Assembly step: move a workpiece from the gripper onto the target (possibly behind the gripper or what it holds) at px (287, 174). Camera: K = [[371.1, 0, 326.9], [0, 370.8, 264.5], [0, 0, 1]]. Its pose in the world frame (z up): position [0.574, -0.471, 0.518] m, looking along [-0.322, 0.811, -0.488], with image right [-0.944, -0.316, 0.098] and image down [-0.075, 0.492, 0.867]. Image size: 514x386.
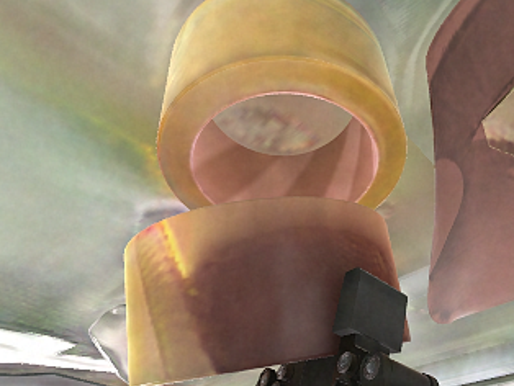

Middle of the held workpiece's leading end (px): [264, 250]
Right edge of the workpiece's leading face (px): [382, 235]
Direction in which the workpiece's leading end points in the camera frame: [-0.16, -0.96, 0.23]
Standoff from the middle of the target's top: 37 mm
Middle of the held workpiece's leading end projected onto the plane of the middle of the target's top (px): [262, 181]
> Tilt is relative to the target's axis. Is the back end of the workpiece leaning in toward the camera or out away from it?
away
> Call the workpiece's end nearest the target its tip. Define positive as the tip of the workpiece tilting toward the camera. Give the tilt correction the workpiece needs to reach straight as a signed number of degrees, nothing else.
-15
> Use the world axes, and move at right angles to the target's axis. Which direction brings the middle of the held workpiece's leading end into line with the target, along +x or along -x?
-x
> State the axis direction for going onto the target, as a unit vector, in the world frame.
[0.00, 0.00, -1.00]
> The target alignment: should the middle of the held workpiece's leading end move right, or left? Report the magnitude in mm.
Right, 11 mm
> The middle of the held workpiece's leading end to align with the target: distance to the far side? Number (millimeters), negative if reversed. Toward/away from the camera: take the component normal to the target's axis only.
-4
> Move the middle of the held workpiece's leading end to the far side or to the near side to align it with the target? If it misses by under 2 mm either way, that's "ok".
Near side
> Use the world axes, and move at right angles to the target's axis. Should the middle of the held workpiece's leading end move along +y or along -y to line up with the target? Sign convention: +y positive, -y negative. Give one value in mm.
-7
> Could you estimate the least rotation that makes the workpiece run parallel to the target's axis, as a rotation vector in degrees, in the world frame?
[13, 9, 0]
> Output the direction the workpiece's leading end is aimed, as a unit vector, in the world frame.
[0.15, -0.23, -0.96]
